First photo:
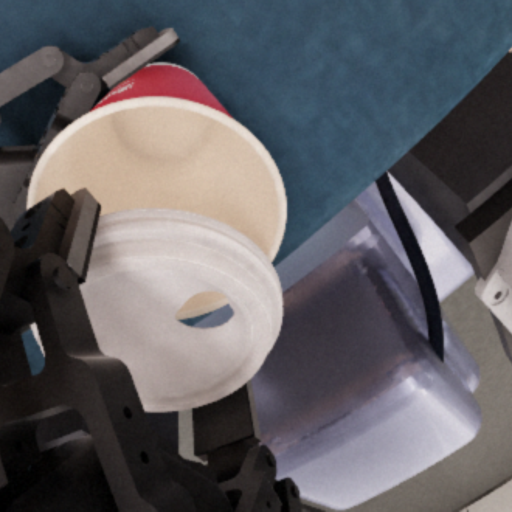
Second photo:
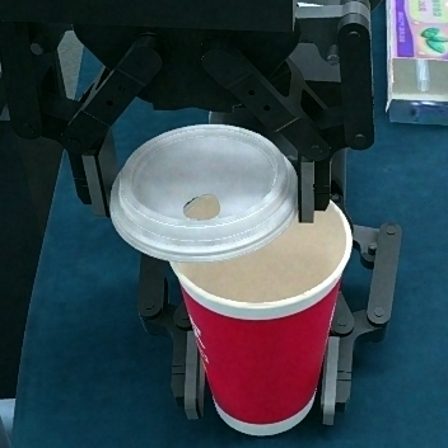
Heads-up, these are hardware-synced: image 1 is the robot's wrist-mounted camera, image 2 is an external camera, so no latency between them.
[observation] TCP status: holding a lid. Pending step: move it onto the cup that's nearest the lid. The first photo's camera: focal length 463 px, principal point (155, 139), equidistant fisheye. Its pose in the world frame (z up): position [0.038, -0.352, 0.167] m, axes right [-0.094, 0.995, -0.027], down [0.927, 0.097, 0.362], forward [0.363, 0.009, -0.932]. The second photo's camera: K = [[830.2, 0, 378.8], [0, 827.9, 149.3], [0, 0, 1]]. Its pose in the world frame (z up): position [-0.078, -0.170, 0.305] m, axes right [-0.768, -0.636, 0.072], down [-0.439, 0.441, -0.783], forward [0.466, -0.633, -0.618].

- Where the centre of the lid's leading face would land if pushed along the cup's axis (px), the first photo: (155, 305)
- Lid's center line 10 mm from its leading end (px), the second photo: (205, 179)
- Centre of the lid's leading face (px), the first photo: (154, 315)
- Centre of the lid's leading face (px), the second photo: (207, 196)
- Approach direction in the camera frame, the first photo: [0.03, -0.36, 0.93]

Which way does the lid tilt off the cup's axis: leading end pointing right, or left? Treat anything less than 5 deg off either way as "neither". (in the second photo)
neither
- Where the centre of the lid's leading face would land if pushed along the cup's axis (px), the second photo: (207, 205)
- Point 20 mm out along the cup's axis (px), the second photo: (260, 202)
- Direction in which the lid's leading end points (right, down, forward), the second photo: [-0.05, 0.79, 0.61]

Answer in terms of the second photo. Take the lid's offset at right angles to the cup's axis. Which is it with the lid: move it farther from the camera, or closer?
Move it closer to the camera, 21.8 mm.

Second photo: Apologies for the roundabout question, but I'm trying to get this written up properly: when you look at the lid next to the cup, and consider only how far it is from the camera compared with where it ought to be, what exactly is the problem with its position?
It's too far from the camera

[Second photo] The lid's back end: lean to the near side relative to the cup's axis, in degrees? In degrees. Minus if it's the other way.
-1
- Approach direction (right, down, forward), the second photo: [-0.07, 0.78, 0.62]
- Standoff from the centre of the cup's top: 5.3 mm
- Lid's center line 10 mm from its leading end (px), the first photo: (153, 338)
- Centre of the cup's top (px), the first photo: (155, 226)
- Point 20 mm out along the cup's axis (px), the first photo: (154, 267)
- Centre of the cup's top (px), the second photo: (260, 236)

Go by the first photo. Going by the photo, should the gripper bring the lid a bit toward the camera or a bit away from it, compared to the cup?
A bit toward the camera, 31.2 mm.

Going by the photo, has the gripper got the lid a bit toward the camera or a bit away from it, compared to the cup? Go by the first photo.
A bit away from the camera, 31.2 mm.
